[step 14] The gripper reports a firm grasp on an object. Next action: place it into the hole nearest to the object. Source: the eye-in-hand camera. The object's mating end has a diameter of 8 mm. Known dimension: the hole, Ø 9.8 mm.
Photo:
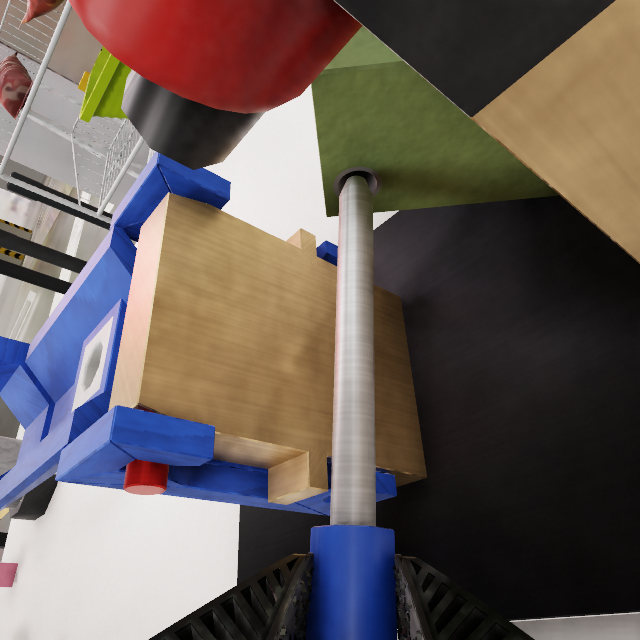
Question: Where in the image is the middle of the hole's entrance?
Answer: [357, 185]
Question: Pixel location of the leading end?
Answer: [356, 182]
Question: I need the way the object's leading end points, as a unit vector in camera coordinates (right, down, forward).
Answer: [0.04, -0.88, 0.47]
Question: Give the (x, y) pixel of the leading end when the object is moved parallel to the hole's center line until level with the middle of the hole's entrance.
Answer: [355, 174]
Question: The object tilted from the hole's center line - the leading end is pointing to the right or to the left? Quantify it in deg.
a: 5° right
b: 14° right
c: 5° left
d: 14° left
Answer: a
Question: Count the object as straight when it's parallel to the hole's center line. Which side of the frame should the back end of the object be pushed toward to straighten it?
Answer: Right
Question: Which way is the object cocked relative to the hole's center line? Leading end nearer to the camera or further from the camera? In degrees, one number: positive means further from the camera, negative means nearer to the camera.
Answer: -3
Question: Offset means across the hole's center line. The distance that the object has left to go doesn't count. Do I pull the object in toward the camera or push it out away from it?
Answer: Push it out away from the camera, 3.9 mm.
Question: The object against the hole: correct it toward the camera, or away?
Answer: away
